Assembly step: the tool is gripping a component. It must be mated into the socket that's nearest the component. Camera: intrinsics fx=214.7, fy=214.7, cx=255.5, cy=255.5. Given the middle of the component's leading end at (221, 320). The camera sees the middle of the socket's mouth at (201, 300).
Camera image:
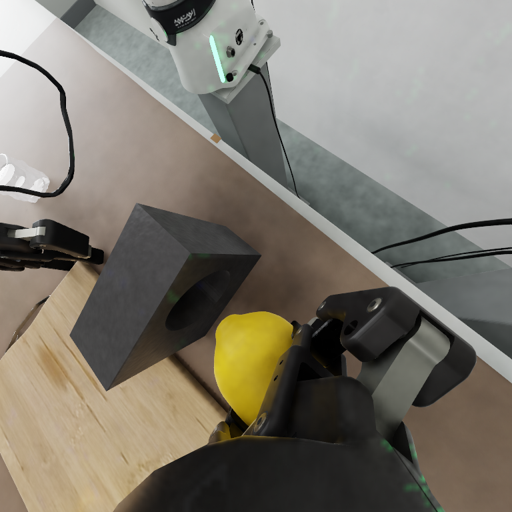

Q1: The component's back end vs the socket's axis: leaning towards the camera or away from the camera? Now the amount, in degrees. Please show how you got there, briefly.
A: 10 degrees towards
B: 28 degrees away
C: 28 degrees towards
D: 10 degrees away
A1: If it were straight, the component would be seen about 77° from end-on
It's seen about 87° from end-on
Its back end leans 87 - 77 = 10° away from the camera, so its leading end points towards the camera
Final answer: D
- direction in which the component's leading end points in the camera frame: [-0.72, -0.67, 0.15]
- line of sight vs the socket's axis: 69 degrees
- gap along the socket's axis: 30.4 mm
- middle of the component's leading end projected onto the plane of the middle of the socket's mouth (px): (193, 292)
